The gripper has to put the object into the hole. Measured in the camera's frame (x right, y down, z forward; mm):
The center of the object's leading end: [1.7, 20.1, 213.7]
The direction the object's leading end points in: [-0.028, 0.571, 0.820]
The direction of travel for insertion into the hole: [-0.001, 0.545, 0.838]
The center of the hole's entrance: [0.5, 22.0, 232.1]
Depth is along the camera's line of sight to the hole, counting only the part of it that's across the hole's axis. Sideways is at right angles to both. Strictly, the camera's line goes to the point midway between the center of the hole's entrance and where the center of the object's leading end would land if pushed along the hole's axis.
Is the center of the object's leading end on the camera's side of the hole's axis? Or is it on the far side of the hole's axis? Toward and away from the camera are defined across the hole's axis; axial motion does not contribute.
camera's side
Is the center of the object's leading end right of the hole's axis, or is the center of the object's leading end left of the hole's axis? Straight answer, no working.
right
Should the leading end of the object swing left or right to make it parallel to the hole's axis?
right
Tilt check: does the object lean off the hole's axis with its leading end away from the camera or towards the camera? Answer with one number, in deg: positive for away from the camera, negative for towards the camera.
-1.8
